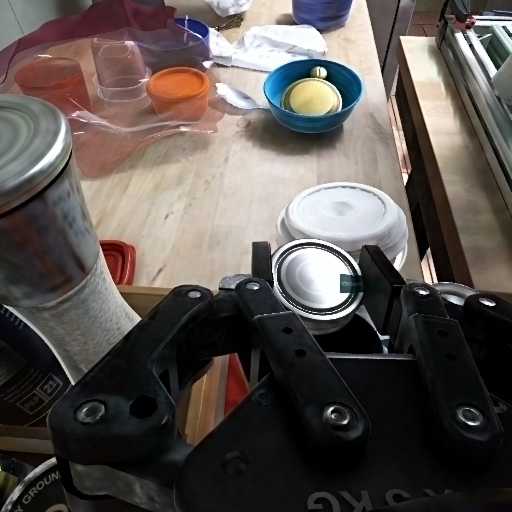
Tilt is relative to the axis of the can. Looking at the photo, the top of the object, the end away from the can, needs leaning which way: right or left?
left
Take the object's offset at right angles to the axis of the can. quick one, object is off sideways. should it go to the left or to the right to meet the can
to the right
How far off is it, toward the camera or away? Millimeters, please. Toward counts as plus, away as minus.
-19.2 mm
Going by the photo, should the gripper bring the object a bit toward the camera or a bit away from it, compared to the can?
A bit toward the camera, 19.2 mm.
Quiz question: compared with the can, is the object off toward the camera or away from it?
Away from it
